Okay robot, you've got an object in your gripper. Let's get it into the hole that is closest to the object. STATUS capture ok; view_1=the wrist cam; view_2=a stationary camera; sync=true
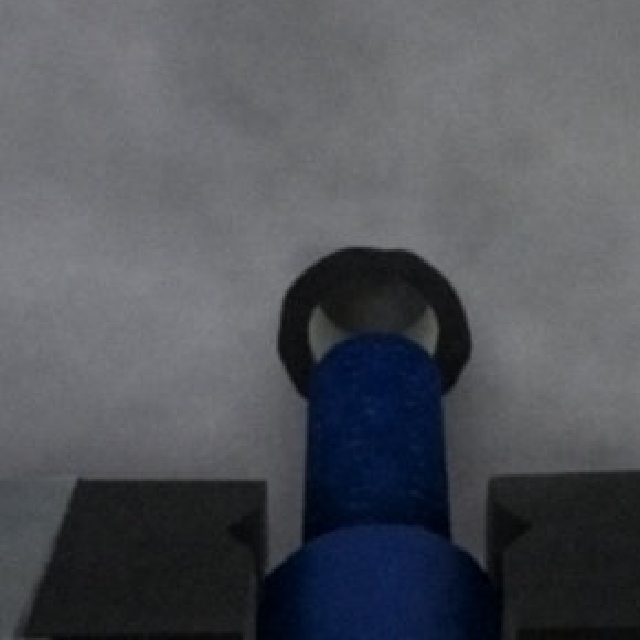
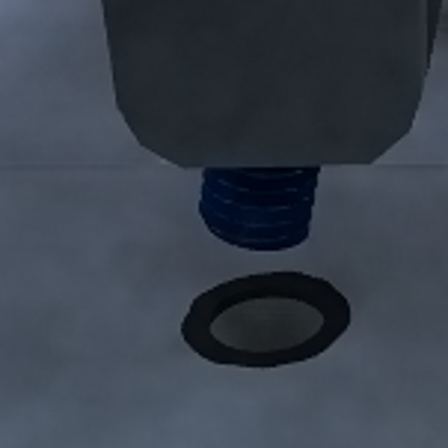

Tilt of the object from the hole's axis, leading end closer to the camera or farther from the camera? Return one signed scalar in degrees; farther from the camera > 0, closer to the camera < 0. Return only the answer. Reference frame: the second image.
2
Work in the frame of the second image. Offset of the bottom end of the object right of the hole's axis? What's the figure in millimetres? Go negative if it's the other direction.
0
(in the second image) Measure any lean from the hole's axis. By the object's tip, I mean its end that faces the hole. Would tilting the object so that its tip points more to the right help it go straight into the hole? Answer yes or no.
yes
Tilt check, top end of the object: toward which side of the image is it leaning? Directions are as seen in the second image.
Right
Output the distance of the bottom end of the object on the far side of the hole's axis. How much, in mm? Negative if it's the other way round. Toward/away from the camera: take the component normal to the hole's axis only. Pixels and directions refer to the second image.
0
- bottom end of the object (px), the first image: [375, 382]
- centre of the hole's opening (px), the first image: [373, 336]
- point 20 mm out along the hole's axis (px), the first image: [370, 484]
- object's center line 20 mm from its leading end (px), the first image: [378, 621]
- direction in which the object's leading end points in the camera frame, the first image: [-0.04, -0.36, 0.93]
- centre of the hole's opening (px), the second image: [266, 318]
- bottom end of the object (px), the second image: [253, 221]
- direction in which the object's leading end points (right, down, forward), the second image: [-0.09, 0.71, 0.70]
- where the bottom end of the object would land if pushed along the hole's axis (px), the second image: [260, 317]
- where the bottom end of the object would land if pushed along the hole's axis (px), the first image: [375, 329]
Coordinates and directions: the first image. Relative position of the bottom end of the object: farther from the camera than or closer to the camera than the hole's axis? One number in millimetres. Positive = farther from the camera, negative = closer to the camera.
0
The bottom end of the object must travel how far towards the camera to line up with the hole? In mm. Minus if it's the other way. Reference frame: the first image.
0
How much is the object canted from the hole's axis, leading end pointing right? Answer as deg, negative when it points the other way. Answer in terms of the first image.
-1
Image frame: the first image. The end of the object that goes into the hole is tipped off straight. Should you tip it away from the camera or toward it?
away
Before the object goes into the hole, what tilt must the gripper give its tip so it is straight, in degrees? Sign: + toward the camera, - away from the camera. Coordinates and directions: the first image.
-11°
